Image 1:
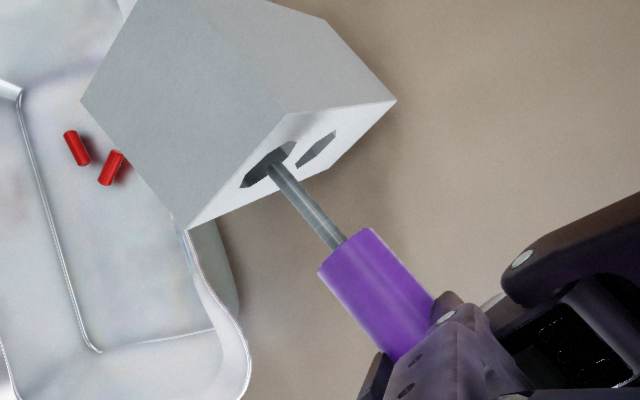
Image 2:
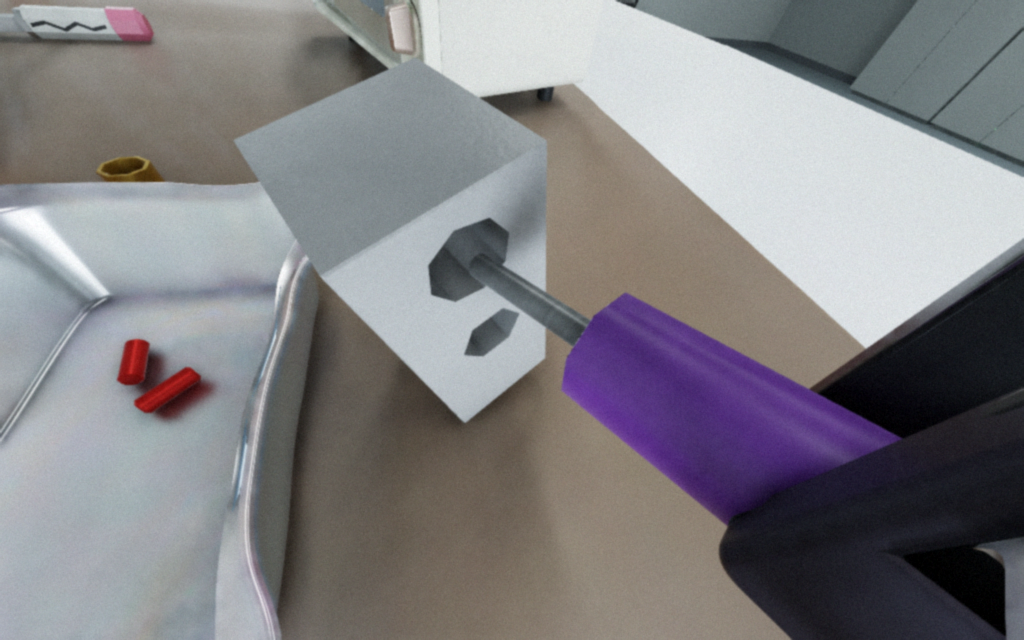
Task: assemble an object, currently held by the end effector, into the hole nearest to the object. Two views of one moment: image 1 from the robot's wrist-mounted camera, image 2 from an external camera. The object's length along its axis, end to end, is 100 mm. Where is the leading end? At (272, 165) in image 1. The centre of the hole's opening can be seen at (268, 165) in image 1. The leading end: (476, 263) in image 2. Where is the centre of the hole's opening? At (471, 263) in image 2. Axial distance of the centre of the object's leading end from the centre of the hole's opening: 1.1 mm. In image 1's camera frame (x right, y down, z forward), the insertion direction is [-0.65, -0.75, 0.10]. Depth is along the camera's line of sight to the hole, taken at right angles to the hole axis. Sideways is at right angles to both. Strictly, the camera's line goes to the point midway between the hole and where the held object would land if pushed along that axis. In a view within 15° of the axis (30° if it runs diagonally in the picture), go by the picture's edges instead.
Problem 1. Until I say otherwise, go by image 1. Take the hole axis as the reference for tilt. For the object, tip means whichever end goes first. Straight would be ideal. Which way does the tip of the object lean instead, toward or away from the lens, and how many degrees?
Away from the lens, 12°

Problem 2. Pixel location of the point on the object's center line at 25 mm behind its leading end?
(321, 222)

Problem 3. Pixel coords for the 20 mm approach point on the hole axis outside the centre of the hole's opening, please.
(308, 211)

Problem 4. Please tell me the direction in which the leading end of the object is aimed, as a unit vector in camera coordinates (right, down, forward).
[-0.63, -0.72, 0.29]

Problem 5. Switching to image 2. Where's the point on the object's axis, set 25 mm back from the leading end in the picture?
(554, 315)

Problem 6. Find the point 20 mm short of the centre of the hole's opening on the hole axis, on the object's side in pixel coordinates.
(524, 317)

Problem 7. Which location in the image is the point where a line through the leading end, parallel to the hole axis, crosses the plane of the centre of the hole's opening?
(474, 261)

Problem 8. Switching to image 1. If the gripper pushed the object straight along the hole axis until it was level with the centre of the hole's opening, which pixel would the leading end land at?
(270, 163)
